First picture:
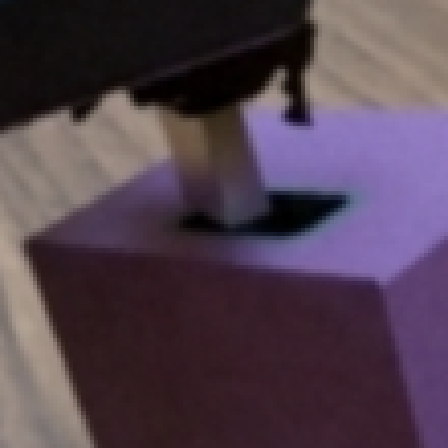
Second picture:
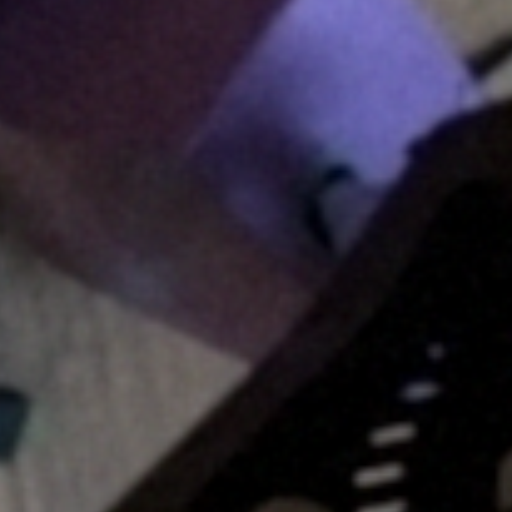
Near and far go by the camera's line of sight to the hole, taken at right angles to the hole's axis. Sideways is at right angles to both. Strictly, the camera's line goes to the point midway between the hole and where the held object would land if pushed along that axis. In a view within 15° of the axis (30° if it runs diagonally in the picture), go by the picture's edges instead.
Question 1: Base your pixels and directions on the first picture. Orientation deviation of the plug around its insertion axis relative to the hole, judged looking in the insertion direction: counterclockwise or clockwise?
clockwise

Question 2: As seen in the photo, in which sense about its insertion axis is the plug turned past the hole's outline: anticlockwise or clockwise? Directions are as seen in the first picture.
clockwise

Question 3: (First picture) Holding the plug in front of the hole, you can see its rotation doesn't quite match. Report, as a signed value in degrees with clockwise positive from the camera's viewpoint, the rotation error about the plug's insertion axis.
+22 degrees

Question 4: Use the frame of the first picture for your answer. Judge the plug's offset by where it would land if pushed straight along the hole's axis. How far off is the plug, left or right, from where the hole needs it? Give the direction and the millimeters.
3.2 mm left
